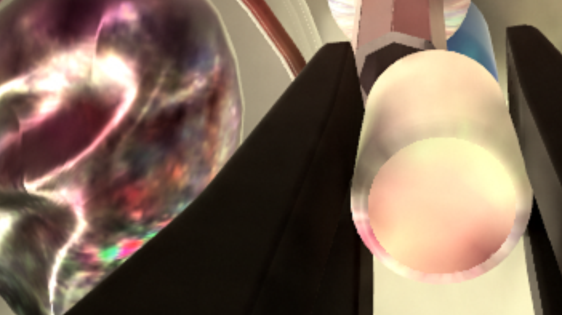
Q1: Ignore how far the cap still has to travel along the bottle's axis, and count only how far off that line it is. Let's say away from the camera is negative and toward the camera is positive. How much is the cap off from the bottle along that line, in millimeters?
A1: -2.1 mm
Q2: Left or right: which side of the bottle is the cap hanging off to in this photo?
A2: right
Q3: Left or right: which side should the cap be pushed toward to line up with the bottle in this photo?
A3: left
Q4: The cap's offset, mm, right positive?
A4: 4.5 mm
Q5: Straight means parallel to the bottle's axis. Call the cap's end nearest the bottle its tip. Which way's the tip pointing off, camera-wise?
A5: Away from the camera.
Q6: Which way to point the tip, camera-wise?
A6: Toward the camera.
